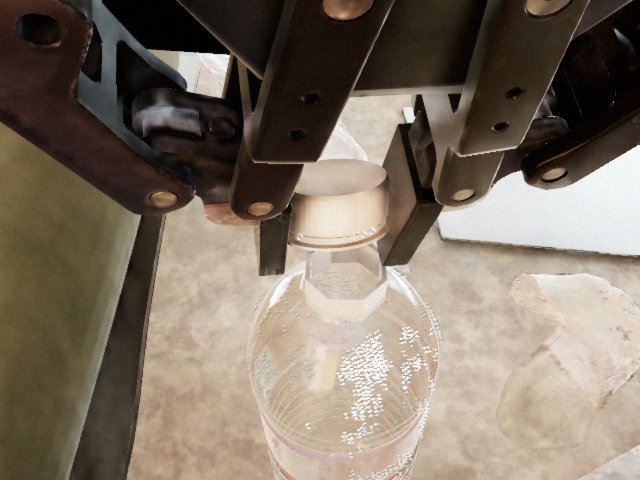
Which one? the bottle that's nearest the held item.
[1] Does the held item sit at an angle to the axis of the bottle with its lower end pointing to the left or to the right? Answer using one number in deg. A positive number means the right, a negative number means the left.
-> 4
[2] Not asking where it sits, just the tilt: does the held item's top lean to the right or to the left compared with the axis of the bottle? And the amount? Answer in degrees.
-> 4° left
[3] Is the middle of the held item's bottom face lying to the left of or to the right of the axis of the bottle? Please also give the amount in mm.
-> 3.7 mm left
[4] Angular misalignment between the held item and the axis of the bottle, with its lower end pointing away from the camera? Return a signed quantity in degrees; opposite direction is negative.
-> -23
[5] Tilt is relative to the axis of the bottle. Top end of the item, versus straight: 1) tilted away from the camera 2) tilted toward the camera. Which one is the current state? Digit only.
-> 1
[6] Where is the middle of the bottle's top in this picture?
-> (346, 266)
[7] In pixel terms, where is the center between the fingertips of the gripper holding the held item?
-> (328, 236)
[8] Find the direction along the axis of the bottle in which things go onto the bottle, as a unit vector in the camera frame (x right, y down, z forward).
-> [0.01, 0.64, 0.77]
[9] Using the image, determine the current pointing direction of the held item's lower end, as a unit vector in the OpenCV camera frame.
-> [0.06, 0.89, 0.45]
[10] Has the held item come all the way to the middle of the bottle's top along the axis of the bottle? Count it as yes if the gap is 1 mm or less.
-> No
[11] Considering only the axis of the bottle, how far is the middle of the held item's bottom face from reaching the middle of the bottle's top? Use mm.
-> 18.7 mm
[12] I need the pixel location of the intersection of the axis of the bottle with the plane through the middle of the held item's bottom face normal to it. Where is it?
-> (347, 223)
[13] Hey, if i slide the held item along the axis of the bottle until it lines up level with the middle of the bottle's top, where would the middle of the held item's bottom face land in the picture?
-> (332, 269)
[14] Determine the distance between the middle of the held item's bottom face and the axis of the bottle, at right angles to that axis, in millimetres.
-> 3.9
